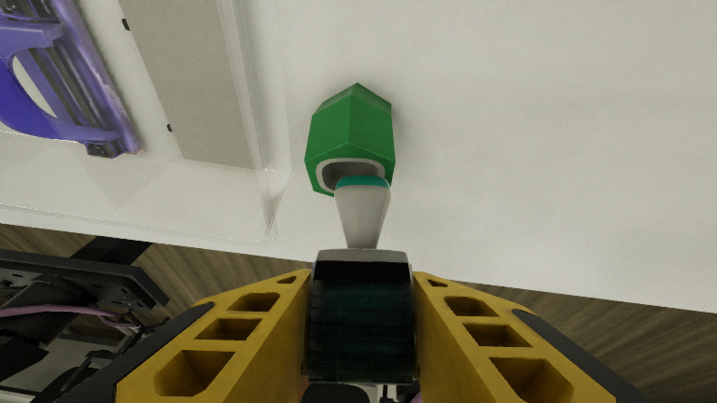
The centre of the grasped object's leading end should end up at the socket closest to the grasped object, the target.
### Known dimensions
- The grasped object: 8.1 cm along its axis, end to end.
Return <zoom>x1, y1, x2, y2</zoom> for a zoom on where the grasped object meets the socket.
<zoom>220, 23, 600, 403</zoom>
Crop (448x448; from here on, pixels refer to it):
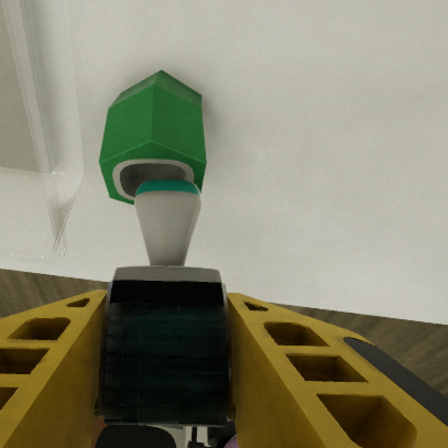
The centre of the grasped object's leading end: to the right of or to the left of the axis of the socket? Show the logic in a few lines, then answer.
Leading end at (168, 189), socket at (153, 182)
Gap along the axis ≈ 2.5 mm
Pushed straight in, it lands at (168, 185)
Its miss has a component of 14.6 px right
Scale that way ≈ 2.31 px/mm
Offset = 14.6 / 2.31 = 6.3 mm
Final answer: Right
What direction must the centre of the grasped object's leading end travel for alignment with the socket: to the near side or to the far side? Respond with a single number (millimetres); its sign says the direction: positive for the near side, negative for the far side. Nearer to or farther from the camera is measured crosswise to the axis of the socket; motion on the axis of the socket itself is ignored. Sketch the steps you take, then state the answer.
Leading end at (168, 189), socket at (153, 182)
Gap along the axis ≈ 2.5 mm
Pushed straight in, it lands at (168, 185)
Its miss has a component of 2.2 px to the far side
Scale that way ≈ 1.4 px/mm
Offset = 2.2 / 1.4 = 1.6 mm
Final answer: 1.6
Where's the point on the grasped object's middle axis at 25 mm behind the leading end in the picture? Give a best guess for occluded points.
(167, 242)
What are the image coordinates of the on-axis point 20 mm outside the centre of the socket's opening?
(152, 223)
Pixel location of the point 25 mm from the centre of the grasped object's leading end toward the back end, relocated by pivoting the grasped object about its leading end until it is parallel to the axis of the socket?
(168, 242)
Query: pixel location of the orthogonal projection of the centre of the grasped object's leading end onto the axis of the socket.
(153, 187)
